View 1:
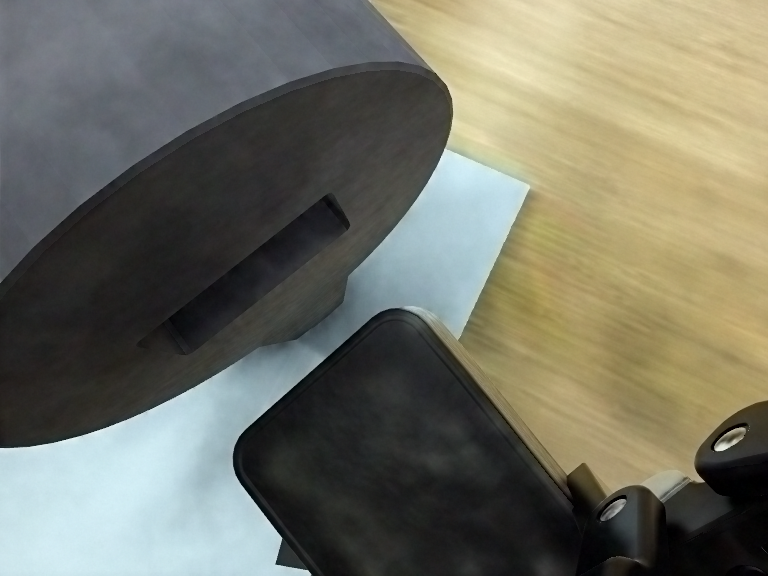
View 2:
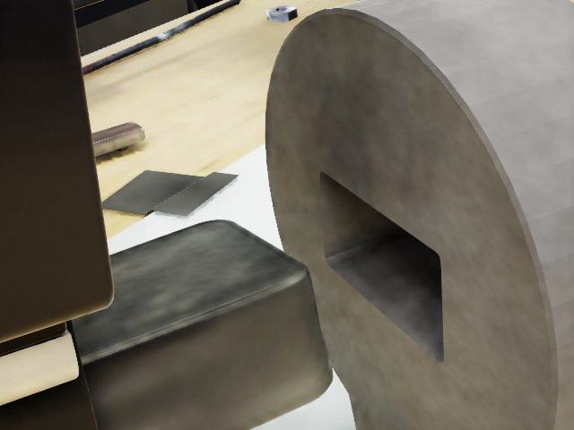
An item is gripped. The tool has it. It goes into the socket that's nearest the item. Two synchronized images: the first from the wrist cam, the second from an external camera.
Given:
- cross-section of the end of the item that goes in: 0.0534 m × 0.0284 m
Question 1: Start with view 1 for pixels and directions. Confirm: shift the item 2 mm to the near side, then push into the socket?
No. That move goes the wrong way. Twist the item 10 degrees clockwise, as seen from its rear end. Move the item 2 mm to the far side. Then push it straight in.
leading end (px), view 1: (322, 365)
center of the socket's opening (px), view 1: (254, 280)
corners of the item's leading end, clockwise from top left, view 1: (224, 440), (384, 298), (404, 302), (274, 416)
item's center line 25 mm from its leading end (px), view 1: (392, 451)
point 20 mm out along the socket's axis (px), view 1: (304, 344)
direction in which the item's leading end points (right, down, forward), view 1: [-0.64, -0.75, 0.16]
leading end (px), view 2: (282, 292)
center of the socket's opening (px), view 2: (376, 260)
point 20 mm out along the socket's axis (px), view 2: (306, 286)
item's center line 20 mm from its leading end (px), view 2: (206, 322)
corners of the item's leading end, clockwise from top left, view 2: (232, 215), (319, 266), (340, 380), (253, 311)
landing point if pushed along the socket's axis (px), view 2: (377, 256)
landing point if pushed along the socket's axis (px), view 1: (254, 277)
